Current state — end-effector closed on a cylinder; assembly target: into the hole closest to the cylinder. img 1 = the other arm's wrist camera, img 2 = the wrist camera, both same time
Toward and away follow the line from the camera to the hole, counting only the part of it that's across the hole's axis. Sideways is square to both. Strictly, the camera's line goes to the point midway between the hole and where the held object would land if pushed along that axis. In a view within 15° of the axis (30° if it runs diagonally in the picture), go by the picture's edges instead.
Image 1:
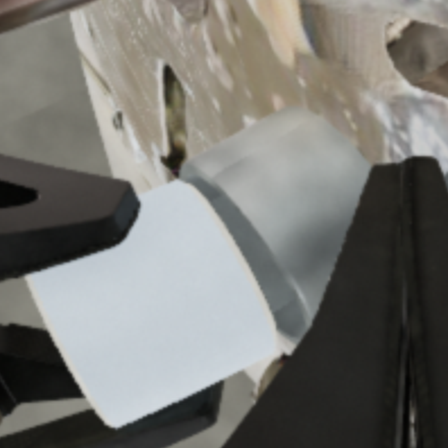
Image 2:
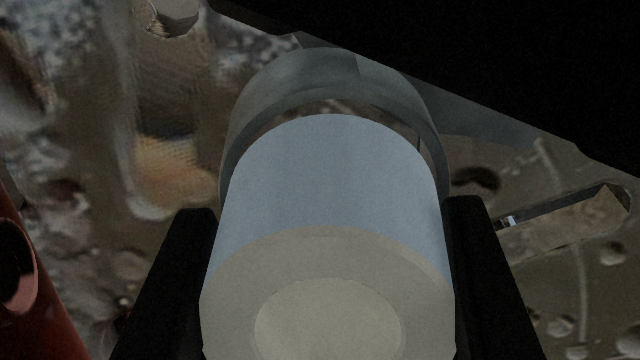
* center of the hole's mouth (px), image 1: (242, 259)
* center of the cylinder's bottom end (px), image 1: (228, 264)
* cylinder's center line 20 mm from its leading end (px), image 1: (125, 311)
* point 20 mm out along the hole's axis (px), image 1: (146, 315)
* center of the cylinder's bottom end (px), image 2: (332, 202)
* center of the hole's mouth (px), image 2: (335, 195)
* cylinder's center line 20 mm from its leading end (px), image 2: (329, 278)
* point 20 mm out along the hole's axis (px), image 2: (341, 260)
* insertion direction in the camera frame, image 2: [-0.03, -0.46, 0.89]
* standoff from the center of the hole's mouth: 2.7 mm
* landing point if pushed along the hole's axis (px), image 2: (331, 194)
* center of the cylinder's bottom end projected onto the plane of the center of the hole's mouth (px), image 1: (241, 256)
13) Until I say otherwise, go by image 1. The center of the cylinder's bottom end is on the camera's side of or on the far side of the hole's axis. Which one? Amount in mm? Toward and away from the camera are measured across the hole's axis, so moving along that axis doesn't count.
0.5 mm to the camera's side
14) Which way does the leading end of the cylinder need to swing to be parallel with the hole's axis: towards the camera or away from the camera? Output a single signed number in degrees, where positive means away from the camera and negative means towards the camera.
2
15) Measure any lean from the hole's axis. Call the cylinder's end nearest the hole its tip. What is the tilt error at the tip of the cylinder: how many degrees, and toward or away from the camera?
2° toward the camera
